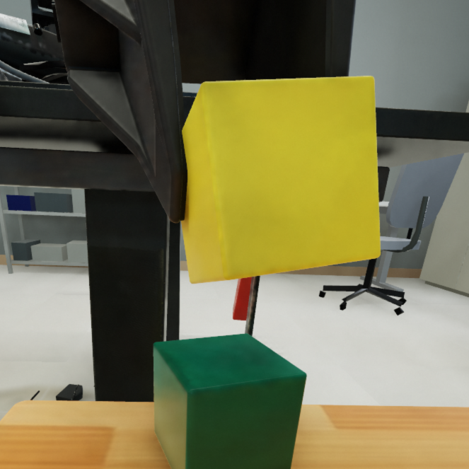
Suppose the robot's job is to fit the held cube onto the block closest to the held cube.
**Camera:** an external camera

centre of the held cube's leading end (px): [271, 272]
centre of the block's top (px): [224, 355]
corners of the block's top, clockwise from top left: [152, 340], [249, 332], [309, 373], [187, 390]
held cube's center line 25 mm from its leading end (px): [258, 143]
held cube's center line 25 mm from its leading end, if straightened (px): [288, 134]
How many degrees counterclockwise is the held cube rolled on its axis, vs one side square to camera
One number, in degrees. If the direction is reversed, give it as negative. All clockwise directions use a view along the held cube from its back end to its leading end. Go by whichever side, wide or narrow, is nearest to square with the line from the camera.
24
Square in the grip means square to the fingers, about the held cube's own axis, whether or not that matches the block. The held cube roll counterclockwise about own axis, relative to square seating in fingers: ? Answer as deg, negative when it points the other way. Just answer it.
1
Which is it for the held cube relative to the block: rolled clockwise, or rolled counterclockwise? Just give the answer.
clockwise
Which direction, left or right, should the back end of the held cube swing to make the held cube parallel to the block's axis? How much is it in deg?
right, 12°
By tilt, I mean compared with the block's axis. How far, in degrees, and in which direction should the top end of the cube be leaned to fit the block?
12° to the right
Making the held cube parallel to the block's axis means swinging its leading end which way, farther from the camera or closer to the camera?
farther
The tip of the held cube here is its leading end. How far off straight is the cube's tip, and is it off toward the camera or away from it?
9°, toward the camera
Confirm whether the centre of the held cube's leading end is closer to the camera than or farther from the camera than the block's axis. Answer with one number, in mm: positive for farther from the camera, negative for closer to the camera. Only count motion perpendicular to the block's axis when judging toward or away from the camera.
-5
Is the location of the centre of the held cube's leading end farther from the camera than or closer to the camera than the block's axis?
closer
